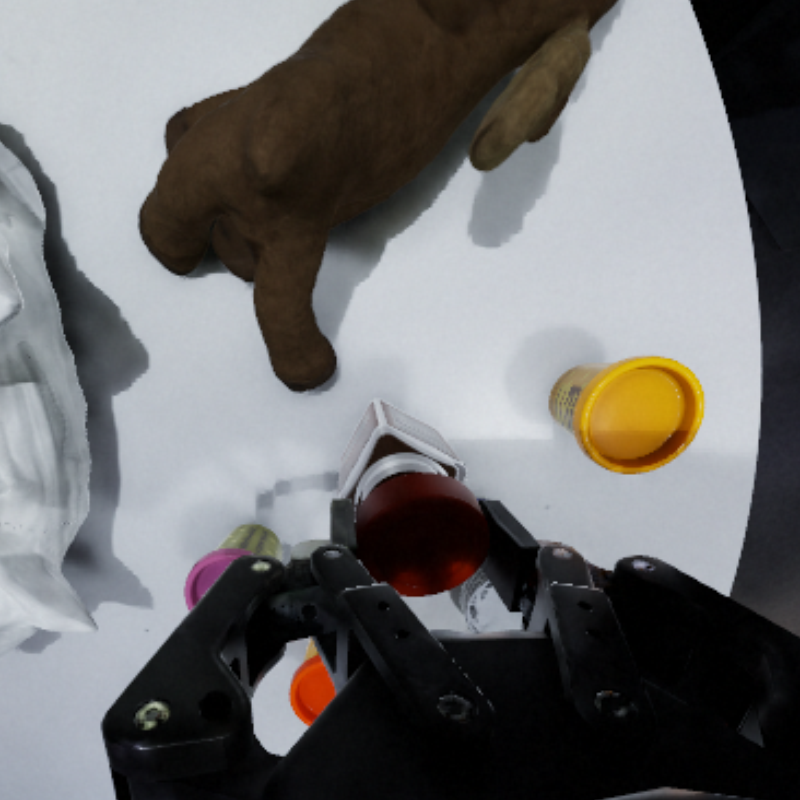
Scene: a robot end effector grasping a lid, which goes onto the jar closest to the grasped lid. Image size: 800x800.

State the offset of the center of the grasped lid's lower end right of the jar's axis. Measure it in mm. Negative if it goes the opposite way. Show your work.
Leading end at [416, 525], jar at [408, 514]
Gap along the axis ≈ 7.7 mm
Pushed straight on, it lands at [413, 517]
Its miss has a component of 4.5 px right
Scale that way ≈ 2.79 px/mm
Offset = 4.5 / 2.79 = 1.6 mm
Answer: 1.6

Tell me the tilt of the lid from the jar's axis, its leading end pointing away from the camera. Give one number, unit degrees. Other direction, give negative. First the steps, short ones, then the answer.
If it were straight, the lid would be seen about 24° from end-on
It's seen about 40° from end-on
Its rear end leans 40 - 24 = 16° farther from the camera, so its leading end points closer to the camera
Answer: -16
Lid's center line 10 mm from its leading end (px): [421, 544]
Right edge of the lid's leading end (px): [480, 508]
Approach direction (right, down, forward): [0.06, -0.34, 0.94]
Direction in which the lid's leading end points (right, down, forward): [-0.02, -0.59, 0.81]
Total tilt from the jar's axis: 16°
